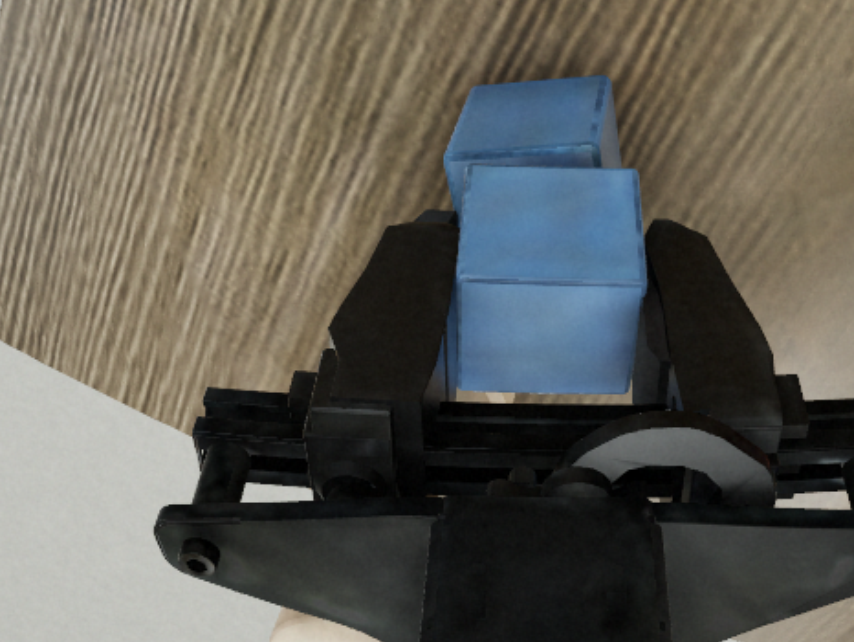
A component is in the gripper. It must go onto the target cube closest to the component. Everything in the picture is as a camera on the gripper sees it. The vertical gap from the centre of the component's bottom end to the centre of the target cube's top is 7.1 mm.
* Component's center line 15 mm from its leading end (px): (547,288)
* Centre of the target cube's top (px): (530,221)
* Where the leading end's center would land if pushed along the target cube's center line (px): (553,204)
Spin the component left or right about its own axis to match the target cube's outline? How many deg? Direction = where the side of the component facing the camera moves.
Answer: 12 degrees left
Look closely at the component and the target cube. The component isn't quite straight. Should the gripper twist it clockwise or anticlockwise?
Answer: anticlockwise
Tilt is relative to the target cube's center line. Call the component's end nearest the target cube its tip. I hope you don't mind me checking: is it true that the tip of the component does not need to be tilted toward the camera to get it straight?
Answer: Yes
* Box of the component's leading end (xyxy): [464, 159, 639, 283]
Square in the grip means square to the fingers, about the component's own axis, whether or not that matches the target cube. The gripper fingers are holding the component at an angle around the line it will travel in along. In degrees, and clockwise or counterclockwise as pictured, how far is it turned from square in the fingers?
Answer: 2 degrees, clockwise
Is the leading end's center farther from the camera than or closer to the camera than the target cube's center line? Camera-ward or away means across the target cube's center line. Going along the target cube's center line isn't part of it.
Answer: Closer
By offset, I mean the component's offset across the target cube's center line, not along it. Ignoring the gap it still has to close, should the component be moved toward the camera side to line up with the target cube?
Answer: No
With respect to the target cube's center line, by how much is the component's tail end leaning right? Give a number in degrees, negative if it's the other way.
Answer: 9
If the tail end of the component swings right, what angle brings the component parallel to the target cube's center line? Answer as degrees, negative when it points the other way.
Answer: -9
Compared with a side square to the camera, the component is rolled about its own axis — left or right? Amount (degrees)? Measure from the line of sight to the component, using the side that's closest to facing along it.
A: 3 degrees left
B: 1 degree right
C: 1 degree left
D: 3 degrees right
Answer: D
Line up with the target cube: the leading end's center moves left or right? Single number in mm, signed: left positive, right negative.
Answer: 3
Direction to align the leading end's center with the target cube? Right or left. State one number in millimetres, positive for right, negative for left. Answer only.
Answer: -3
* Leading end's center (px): (548,225)
